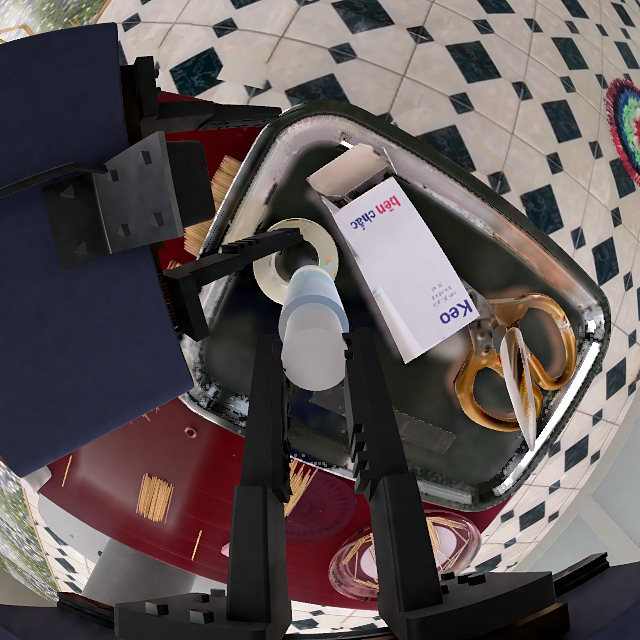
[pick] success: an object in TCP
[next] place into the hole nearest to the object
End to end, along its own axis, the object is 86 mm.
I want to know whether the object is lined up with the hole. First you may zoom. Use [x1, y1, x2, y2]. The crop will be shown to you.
[240, 220, 390, 370]
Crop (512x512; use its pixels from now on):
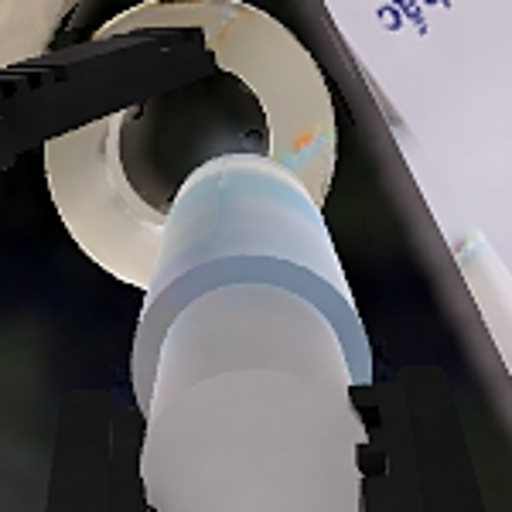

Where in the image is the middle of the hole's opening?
(188,145)

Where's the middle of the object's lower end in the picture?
(244,226)

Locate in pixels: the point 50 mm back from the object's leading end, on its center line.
(249,328)

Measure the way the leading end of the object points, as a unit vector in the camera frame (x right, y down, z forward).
[-0.03, -0.31, 0.95]

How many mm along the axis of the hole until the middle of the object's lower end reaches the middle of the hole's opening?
Can't tell exactly from nearly end-on: about 16 to 35 mm. A side view would settle it.

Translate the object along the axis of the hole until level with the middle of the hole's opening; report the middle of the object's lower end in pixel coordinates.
(243,211)

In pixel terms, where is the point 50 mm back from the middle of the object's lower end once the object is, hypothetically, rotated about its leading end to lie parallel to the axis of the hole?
(245,285)

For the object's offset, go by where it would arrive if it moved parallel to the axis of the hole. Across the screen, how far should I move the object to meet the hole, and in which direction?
8.8 mm to the left

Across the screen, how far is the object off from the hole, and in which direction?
8.8 mm to the right

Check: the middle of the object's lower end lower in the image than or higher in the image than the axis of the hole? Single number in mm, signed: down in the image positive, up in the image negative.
10.7

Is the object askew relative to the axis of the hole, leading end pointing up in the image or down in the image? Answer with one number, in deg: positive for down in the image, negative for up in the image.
-5

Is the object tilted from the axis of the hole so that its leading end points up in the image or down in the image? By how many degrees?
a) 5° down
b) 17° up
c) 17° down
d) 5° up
d

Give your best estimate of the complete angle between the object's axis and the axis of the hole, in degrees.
5°
